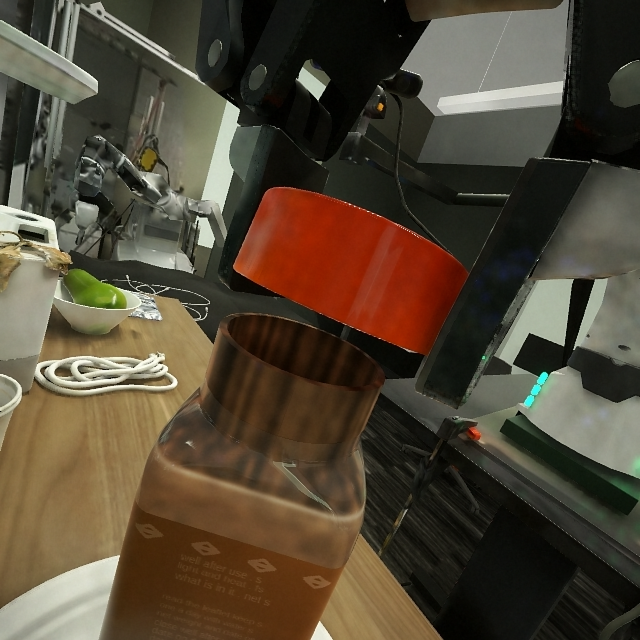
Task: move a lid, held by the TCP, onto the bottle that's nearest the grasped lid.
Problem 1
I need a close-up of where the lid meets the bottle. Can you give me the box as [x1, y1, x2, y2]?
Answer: [80, 100, 420, 440]
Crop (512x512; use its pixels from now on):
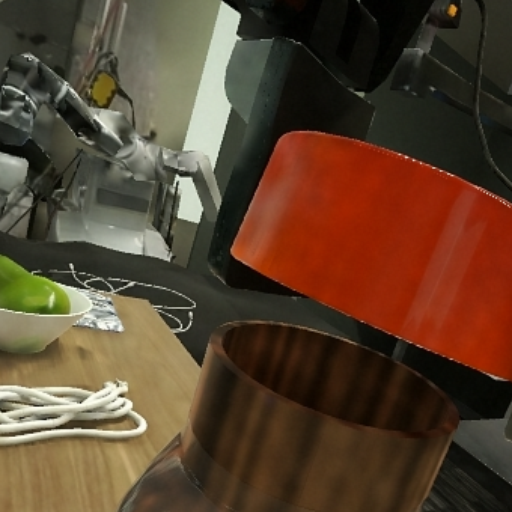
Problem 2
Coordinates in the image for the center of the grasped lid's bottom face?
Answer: (382, 316)
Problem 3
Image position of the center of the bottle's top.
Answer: (339, 368)
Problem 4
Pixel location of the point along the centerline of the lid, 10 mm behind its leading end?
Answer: (411, 250)
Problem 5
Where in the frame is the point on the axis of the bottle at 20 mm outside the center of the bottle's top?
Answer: (388, 237)
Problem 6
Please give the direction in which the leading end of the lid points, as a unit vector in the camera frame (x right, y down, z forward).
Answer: [-0.40, 0.91, 0.10]
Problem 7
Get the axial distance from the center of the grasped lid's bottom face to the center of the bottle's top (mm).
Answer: 9.5
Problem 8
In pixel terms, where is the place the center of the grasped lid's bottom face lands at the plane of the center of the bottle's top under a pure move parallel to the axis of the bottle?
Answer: (359, 377)
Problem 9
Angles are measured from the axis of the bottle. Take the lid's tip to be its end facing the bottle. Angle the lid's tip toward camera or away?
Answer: away
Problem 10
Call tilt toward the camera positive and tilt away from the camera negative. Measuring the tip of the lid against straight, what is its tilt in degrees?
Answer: +7°
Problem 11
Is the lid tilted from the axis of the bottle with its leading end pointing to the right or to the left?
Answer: left
